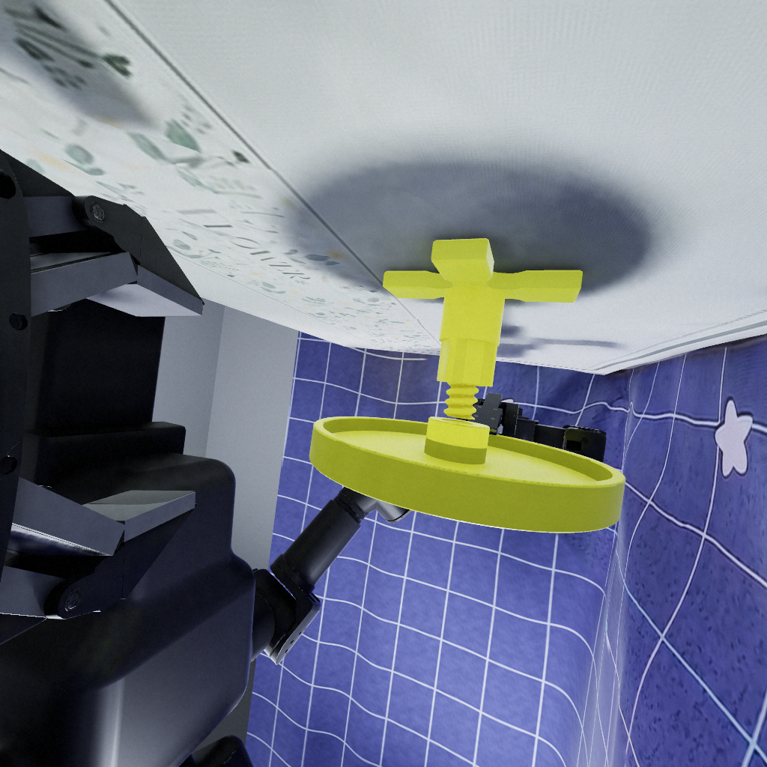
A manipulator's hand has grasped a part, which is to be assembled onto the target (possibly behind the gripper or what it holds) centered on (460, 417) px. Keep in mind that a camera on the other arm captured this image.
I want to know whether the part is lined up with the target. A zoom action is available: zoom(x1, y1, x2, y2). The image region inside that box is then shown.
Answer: zoom(410, 390, 510, 490)
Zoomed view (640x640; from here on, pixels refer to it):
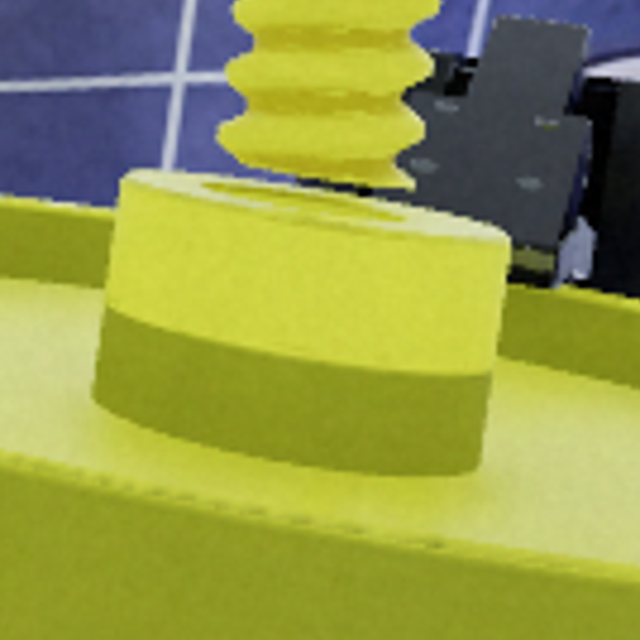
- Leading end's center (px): (314, 202)
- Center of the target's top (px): (322, 173)
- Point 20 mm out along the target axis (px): (300, 354)
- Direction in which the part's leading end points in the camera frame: [0.14, -0.99, 0.00]
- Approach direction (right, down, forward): [0.13, -0.99, 0.00]
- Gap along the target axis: 3 mm
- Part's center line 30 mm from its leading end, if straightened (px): (278, 482)
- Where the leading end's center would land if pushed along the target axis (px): (317, 176)
